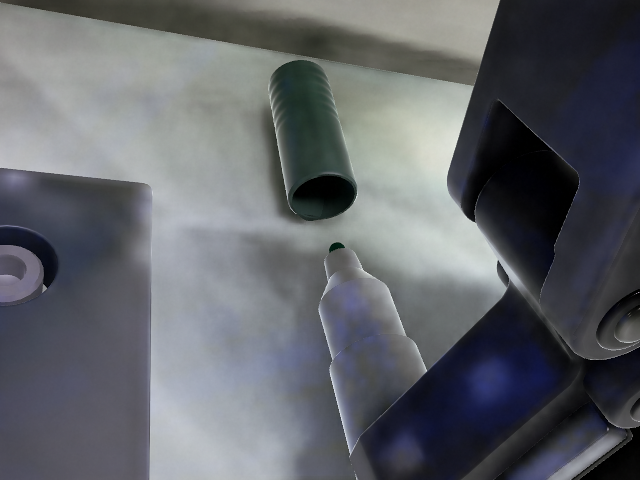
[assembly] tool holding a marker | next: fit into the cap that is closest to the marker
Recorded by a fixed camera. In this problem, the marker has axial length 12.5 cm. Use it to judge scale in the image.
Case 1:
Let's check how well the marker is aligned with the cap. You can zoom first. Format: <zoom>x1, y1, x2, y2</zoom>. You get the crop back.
<zoom>140, 90, 450, 400</zoom>
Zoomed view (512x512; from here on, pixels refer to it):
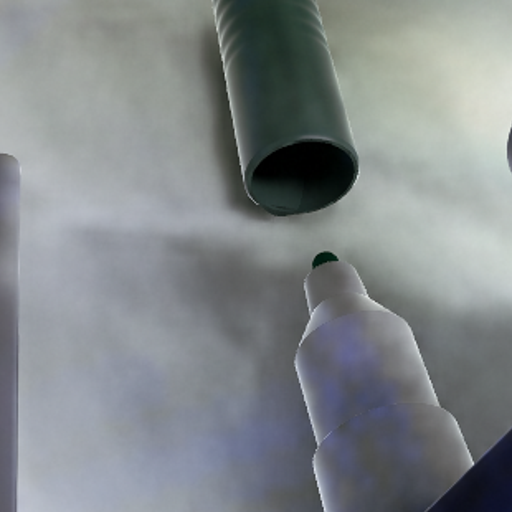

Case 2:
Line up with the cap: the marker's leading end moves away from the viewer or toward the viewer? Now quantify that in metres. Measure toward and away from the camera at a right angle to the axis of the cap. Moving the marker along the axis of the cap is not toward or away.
0.0032 m away

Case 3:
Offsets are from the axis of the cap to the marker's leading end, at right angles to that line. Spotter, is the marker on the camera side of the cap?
Yes

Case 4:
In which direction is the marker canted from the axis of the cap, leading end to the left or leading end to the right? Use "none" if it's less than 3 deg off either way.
left

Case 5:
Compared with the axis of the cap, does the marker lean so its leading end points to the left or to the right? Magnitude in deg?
4 deg left

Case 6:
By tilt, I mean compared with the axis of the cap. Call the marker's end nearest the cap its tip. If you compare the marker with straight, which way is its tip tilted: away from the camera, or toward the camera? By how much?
Away from the camera, 4 degrees
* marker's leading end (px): x=322, y=255
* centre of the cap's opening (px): x=302, y=178
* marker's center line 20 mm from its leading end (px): x=362, y=375
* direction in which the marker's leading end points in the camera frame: [-0.22, -0.72, 0.66]
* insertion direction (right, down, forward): [-0.16, -0.78, 0.60]
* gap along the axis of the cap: 0.0168 m
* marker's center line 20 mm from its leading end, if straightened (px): x=351, y=384
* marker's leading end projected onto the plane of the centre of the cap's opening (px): x=302, y=163
